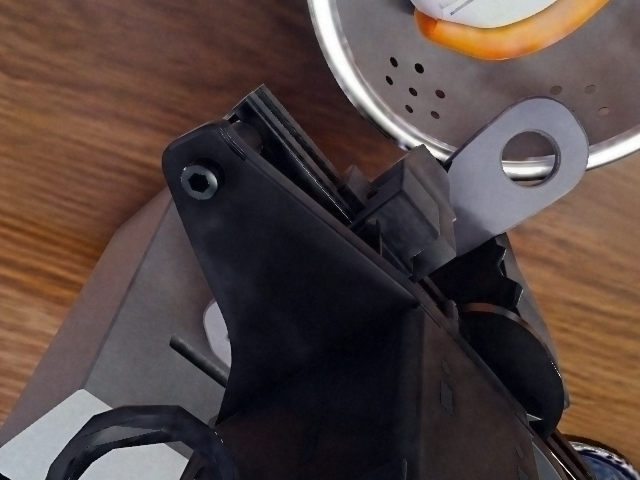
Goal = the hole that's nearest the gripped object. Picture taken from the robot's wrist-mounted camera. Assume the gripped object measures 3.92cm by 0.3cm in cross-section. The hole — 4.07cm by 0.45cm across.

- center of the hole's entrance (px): (233, 386)
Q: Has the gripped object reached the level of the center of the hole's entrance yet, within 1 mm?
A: yes
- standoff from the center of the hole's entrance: 0.6 mm
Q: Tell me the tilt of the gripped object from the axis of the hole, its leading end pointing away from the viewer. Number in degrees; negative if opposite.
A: -12
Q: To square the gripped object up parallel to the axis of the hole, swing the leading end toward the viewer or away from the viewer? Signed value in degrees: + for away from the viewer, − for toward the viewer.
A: 12
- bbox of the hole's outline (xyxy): [168, 332, 290, 436]
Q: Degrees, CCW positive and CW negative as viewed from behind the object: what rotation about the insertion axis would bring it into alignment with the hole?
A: 17°
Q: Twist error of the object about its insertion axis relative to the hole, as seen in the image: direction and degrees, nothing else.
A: clockwise 17°
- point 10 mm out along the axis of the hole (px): (262, 367)
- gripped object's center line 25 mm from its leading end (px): (316, 320)
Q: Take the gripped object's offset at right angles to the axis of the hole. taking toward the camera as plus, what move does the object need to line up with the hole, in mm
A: +2.8 mm
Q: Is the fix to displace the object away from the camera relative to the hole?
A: No
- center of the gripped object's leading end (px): (239, 379)
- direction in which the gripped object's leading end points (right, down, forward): [-0.77, 0.62, 0.18]
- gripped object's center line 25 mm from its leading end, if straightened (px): (314, 331)
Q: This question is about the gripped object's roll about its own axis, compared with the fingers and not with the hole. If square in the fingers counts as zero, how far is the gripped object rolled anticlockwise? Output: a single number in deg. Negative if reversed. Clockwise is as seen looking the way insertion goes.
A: -5
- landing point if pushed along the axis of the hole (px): (237, 380)
